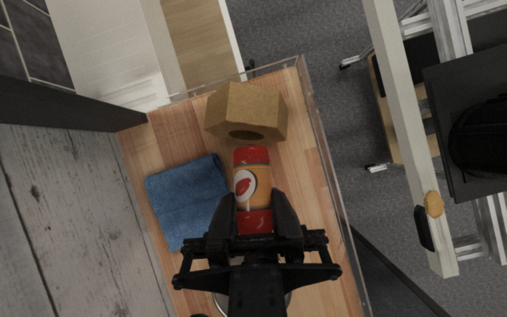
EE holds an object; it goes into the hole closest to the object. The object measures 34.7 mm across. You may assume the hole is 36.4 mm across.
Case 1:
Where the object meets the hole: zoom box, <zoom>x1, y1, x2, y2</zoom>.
<zoom>130, 60, 320, 250</zoom>
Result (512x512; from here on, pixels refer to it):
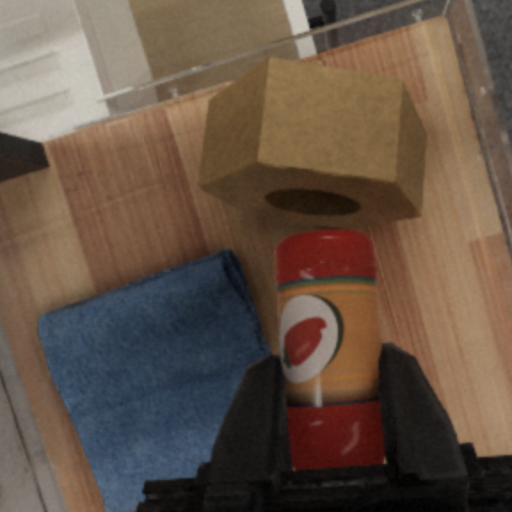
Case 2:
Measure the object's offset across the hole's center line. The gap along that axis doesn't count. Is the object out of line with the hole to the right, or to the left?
right
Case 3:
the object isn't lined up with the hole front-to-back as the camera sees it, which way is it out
forward, toward the camera
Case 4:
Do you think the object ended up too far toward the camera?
Yes
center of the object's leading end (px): (323, 238)
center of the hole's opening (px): (312, 203)
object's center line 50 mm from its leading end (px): (334, 389)
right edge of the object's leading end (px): (370, 236)
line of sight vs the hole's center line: 75°
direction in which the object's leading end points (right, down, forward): [-0.07, -0.98, 0.18]
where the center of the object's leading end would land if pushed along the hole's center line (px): (328, 192)
